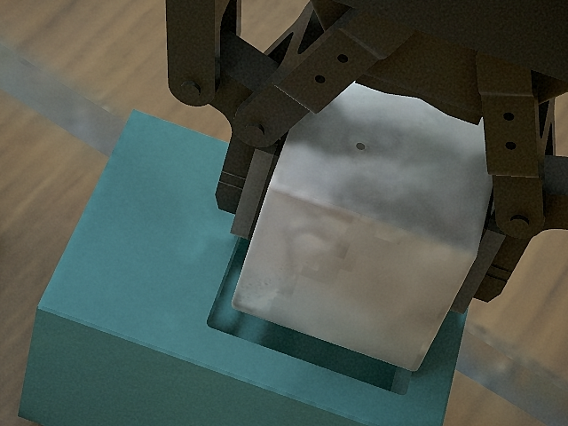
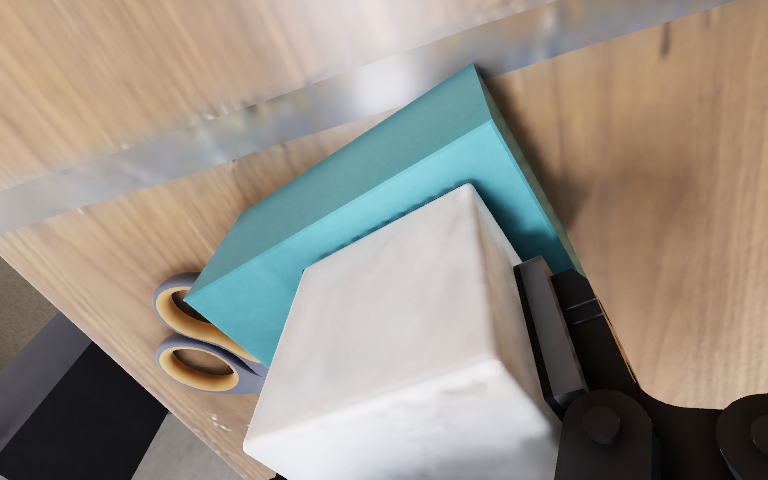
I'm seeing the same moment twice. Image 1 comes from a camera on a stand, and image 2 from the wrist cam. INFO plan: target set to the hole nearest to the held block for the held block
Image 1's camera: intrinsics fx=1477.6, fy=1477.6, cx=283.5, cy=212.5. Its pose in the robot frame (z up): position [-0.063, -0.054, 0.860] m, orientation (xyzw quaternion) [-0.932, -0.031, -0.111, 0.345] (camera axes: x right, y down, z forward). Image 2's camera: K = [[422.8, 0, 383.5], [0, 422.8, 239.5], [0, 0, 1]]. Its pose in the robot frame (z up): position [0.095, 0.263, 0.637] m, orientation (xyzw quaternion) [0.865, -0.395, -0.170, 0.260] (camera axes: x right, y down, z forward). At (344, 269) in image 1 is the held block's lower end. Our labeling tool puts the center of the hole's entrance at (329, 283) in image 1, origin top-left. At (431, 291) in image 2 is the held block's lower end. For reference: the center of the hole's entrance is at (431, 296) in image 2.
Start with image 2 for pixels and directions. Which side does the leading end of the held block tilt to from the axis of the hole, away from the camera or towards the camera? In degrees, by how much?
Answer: towards, 1.3 degrees
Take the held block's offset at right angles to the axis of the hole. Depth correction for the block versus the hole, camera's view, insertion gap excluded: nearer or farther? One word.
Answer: farther
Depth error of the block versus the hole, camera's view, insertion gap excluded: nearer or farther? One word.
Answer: nearer
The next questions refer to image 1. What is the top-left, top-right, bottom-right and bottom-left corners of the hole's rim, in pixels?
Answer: (259, 180), (442, 245), (405, 396), (204, 325)
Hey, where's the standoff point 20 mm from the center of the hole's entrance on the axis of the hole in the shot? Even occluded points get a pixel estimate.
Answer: (347, 239)
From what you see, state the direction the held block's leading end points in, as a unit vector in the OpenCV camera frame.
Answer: [-0.21, 0.62, 0.75]
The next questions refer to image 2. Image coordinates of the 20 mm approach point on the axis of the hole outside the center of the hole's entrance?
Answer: (431, 348)
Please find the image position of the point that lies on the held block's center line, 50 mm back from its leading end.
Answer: (433, 466)
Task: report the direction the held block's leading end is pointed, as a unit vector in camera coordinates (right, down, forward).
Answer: [0.08, -0.60, 0.79]
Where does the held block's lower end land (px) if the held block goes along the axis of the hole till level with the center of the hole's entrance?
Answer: (431, 283)
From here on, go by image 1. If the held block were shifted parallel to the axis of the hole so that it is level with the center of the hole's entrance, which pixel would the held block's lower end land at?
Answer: (341, 276)
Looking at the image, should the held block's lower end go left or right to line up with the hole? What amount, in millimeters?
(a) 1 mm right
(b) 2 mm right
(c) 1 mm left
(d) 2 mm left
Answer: d
